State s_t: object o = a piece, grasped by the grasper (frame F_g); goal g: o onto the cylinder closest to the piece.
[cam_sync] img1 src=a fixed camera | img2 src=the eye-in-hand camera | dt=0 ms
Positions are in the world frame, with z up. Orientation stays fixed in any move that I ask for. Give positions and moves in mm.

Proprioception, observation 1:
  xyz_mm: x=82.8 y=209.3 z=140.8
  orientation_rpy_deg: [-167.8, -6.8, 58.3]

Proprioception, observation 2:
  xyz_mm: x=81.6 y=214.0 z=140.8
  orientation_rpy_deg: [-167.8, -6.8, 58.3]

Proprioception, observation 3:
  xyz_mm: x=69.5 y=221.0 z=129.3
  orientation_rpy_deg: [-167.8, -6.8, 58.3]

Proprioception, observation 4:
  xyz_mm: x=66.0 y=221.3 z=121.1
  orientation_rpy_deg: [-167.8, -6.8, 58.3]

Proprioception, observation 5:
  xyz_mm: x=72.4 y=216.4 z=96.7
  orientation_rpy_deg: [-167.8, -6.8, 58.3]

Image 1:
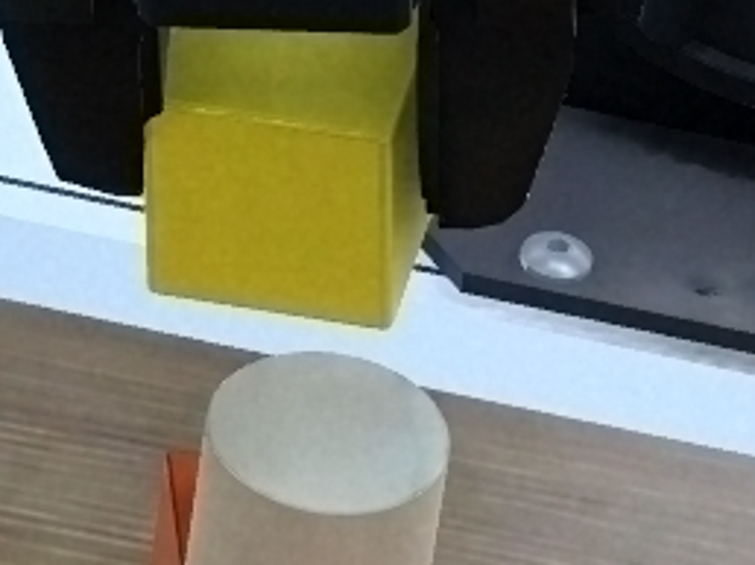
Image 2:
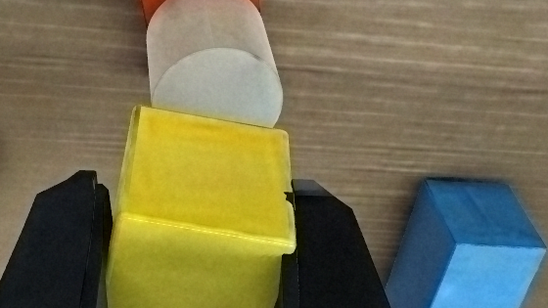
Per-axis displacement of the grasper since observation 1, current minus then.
x=-10.4 y=7.1 z=-44.1

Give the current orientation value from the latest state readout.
[-167.8, -6.8, 58.3]

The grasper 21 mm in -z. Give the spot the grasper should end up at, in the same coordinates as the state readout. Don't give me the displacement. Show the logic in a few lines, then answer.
Now at x=72.4 y=216.4 z=96.7
Move by x=0.0 y=0.0 z=-21.0
x: 72.4 + 0.0 = 72.4
y: 216.4 + 0.0 = 216.4
z: 96.7 - 21.0 = 75.7
=> x=72.4 y=216.4 z=75.7

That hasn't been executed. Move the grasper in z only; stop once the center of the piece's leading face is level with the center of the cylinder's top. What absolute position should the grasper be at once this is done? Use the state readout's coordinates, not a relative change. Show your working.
Now at x=72.4 y=216.4 z=96.7
Move by x=0.0 y=0.0 z=-26.7
x: 72.4 + 0.0 = 72.4
y: 216.4 + 0.0 = 216.4
z: 96.7 - 26.7 = 70.0
=> x=72.4 y=216.4 z=70.0
